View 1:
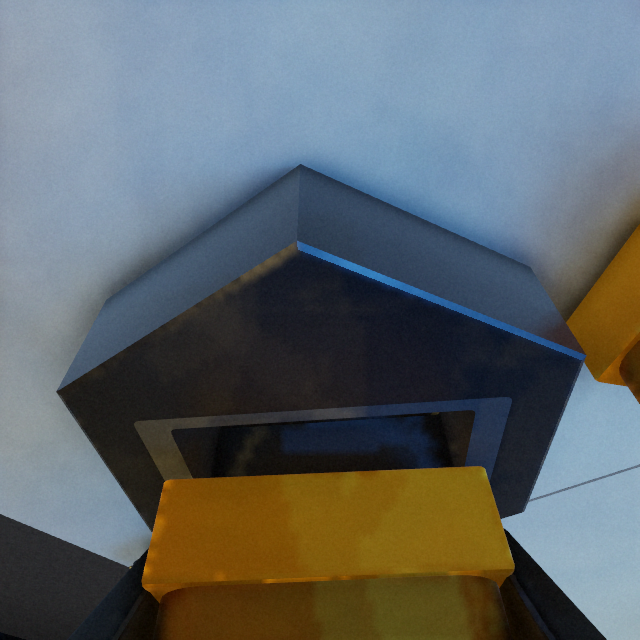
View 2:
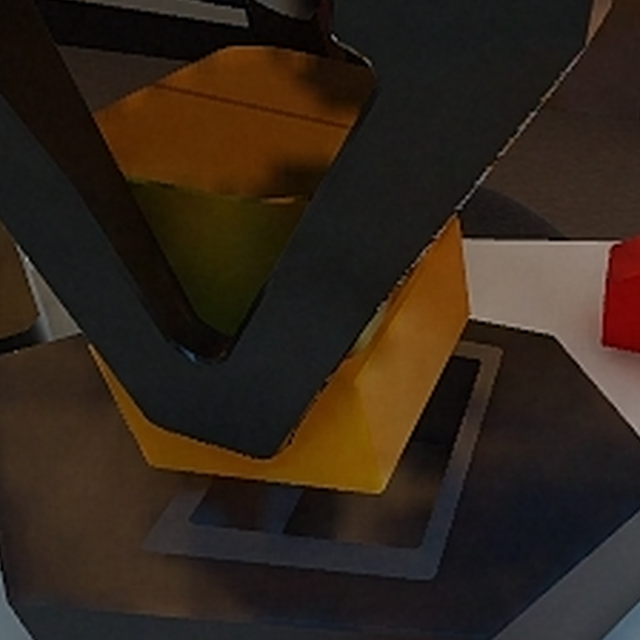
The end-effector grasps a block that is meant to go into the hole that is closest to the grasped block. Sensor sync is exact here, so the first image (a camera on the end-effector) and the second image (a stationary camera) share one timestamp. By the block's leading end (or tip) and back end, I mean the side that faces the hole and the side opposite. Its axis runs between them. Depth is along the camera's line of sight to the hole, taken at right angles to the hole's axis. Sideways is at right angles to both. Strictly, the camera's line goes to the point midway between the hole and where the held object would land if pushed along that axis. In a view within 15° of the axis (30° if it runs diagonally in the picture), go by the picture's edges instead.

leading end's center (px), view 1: x=326, y=507
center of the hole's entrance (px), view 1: x=326, y=463
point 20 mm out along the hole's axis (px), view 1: x=329, y=553
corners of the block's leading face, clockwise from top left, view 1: x=162, y=479, x=485, y=464, x=459, y=531, x=197, y=542
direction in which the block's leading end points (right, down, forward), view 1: [-0.03, -0.69, 0.73]
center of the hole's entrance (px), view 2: x=361, y=426
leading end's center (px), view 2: x=338, y=376
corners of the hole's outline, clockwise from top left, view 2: x=314, y=328, x=482, y=360, x=419, y=550, x=185, y=523
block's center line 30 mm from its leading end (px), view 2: x=288, y=186
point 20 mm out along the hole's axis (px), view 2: x=341, y=321
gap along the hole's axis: 9.5 mm
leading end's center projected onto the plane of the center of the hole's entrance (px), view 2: x=347, y=423
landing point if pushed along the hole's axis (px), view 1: x=325, y=468
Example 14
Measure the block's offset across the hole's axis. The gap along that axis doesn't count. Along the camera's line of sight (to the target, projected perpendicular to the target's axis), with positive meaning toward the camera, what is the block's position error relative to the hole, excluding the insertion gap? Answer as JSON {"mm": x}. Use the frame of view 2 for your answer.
{"mm": -1.2}
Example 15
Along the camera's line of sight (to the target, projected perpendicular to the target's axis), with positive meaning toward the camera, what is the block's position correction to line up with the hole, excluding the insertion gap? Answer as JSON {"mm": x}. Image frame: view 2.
{"mm": 1.2}
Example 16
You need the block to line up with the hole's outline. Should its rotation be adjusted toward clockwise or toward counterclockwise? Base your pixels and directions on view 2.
It should be adjusted toward counterclockwise.
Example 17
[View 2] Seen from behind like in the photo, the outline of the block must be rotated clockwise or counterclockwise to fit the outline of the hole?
counterclockwise
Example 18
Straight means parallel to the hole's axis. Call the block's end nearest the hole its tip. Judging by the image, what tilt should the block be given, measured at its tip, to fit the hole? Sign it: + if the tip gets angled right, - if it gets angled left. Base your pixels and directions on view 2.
-3.1°
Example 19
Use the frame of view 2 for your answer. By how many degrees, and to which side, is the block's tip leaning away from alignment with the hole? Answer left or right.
3.1 degrees, right
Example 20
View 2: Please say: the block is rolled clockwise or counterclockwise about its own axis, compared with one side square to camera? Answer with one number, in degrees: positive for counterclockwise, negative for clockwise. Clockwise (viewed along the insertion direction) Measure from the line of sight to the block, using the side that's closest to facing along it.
-23.7
